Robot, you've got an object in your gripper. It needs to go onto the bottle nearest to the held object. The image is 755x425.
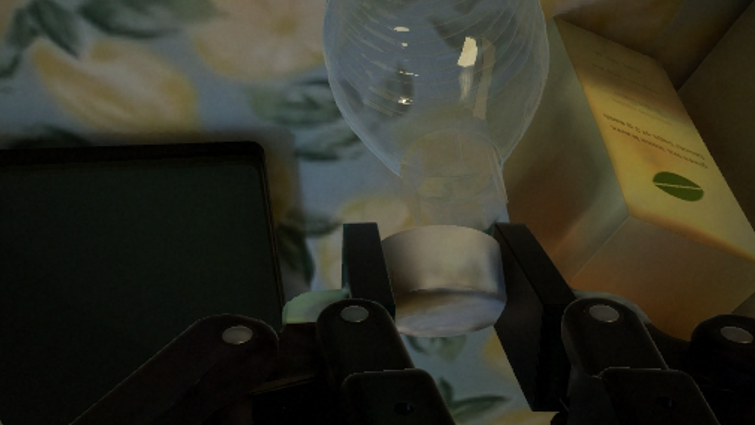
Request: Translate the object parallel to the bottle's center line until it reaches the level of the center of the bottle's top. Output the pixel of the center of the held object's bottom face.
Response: [429, 209]
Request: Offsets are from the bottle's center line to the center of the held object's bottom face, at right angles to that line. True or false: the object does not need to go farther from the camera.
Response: True
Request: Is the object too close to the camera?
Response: No.
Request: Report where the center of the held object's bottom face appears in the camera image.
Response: [434, 253]
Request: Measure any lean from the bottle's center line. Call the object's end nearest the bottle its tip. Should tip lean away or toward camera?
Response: away
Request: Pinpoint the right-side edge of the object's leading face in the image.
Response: [502, 247]
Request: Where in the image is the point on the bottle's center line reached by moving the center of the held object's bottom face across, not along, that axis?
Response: [461, 245]
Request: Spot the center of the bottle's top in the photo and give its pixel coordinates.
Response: [455, 201]
